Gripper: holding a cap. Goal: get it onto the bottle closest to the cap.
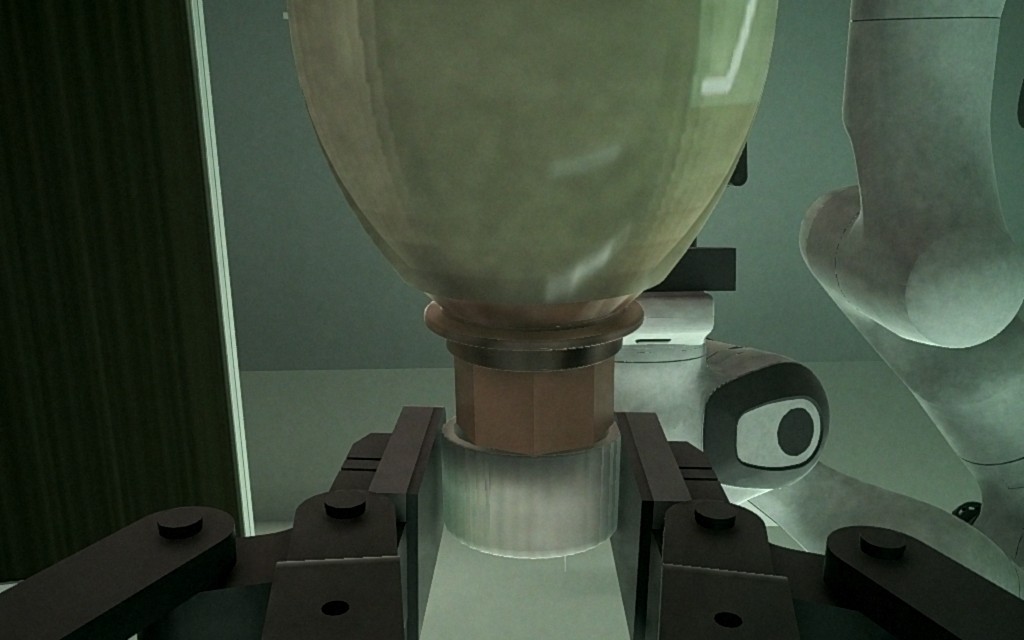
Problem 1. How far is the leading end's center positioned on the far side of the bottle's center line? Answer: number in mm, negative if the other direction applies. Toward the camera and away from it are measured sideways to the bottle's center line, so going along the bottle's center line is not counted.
6.7
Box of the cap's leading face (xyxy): [441, 403, 622, 456]
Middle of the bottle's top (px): [535, 423]
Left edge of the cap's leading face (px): [440, 427]
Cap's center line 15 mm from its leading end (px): [531, 517]
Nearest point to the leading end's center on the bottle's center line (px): [535, 444]
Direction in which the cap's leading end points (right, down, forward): [0.00, -0.99, -0.17]
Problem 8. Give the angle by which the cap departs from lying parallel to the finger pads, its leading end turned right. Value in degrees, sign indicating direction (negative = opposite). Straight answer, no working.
-1
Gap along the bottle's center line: 3.5 mm
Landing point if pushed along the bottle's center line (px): [531, 406]
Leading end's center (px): [531, 427]
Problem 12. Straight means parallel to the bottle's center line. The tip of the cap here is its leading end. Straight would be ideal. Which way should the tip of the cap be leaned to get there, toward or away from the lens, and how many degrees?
Toward the lens, 6°
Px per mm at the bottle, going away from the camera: 2.5
